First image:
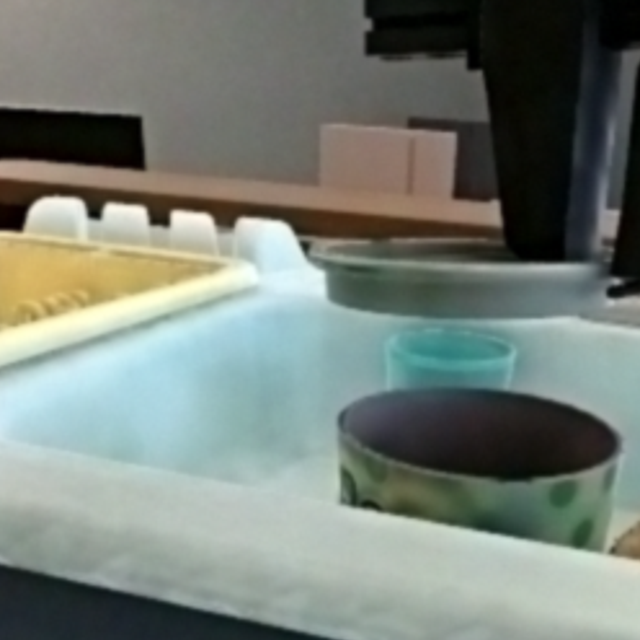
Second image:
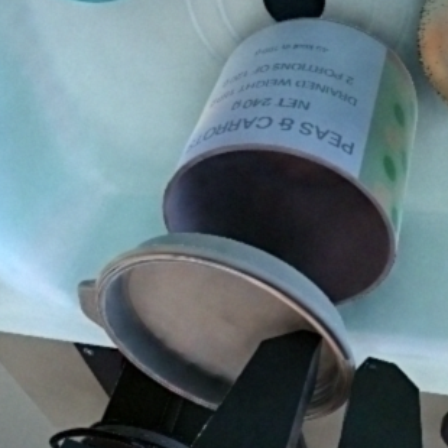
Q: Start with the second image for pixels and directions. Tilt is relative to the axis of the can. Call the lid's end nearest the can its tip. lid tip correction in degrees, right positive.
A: -4
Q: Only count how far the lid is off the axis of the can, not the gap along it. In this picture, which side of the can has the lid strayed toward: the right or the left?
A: It has strayed toward the left.
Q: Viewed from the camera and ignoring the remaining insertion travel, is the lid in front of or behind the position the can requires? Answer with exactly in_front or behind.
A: behind
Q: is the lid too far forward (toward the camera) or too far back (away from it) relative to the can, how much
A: too far back, 2.4 mm
